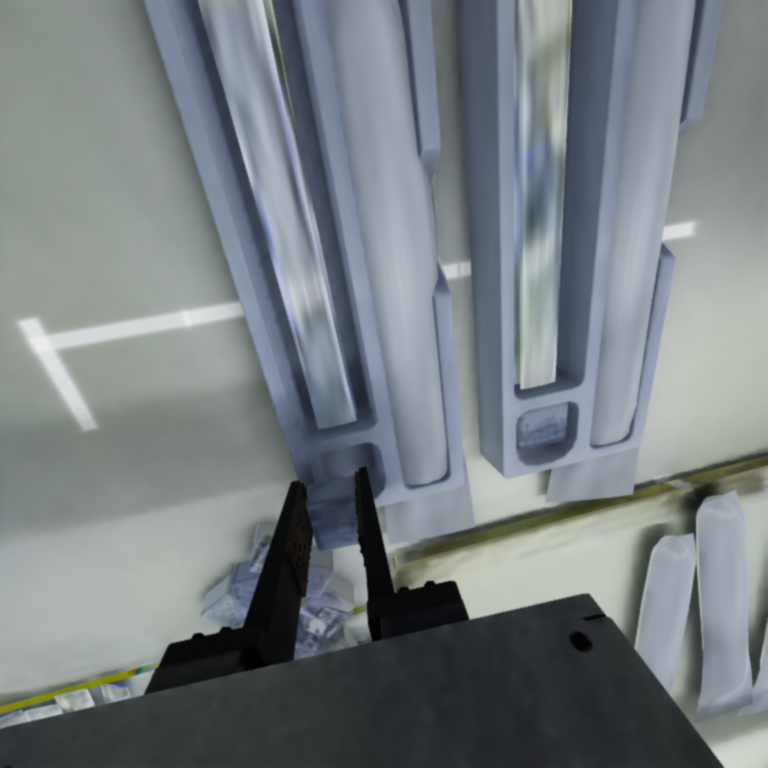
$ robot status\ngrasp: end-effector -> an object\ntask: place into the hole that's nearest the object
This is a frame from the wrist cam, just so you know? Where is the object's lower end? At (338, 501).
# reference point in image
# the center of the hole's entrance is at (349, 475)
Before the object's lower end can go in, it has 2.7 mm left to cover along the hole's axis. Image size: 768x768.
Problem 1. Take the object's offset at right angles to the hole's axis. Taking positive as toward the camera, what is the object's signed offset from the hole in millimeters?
-14 mm
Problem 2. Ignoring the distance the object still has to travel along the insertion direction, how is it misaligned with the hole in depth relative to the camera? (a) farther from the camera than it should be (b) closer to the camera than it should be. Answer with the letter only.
a
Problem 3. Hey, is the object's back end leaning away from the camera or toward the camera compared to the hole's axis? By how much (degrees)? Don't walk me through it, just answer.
toward, 1°
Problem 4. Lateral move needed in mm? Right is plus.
7 mm
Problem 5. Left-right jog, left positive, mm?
-7 mm
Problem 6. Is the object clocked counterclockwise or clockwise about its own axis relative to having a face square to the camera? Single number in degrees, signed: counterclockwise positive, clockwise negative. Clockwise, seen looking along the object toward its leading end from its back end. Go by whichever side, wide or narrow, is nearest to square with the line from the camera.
12
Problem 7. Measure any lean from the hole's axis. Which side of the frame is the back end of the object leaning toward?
Left
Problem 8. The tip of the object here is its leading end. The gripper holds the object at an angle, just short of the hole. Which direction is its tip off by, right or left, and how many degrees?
Right, 3 degrees
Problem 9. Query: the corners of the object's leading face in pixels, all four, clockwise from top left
(307, 483), (358, 473), (367, 518), (320, 528)
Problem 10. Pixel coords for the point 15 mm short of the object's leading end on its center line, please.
(338, 522)
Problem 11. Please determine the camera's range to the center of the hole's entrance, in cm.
19.3 cm
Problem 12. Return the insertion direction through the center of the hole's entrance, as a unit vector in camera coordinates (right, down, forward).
[-0.16, -0.38, 0.91]
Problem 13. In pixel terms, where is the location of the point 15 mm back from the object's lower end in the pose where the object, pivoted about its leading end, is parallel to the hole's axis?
(339, 522)
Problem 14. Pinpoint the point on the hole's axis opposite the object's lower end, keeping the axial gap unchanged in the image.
(349, 478)
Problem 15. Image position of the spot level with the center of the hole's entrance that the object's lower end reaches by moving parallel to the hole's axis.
(338, 498)
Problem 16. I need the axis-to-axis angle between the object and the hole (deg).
3°
